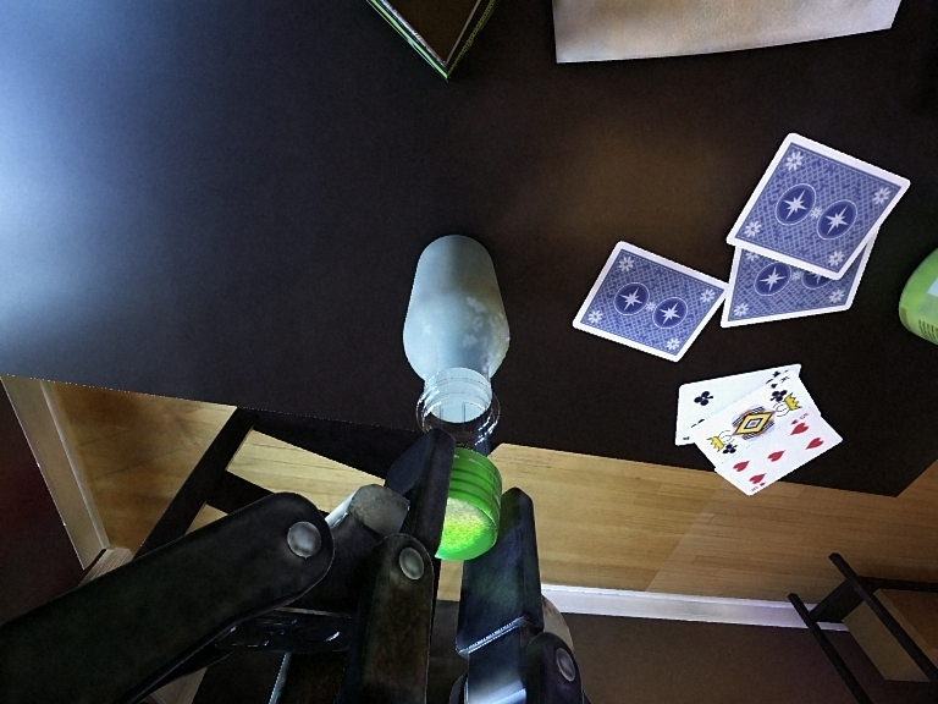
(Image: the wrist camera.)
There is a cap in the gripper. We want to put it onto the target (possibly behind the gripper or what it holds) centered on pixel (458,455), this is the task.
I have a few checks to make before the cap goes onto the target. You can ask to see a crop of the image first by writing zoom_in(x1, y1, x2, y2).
zoom_in(360, 380, 530, 550)
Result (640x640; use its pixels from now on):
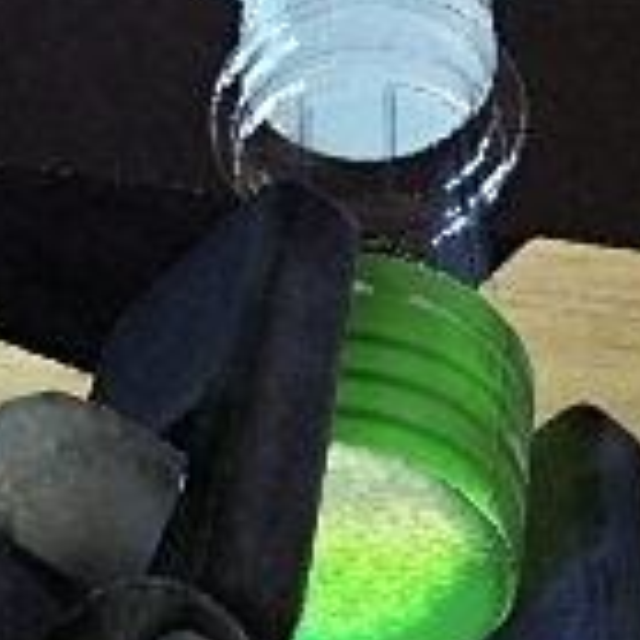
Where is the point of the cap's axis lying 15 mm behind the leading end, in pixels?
(336, 541)
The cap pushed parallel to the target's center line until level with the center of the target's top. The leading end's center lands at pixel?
(367, 294)
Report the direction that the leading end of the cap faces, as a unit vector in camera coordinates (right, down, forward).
[0.12, -0.51, 0.85]
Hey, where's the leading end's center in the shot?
(368, 372)
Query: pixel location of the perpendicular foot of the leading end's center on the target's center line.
(373, 364)
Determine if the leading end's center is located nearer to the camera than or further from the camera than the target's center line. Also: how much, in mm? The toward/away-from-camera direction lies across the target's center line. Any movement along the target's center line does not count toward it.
further, 0.9 mm
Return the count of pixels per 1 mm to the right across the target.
12.3
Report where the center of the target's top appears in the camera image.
(371, 285)
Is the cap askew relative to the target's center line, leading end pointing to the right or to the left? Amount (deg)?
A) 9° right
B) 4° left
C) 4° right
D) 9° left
A
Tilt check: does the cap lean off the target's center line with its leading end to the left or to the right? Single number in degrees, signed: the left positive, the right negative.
-9
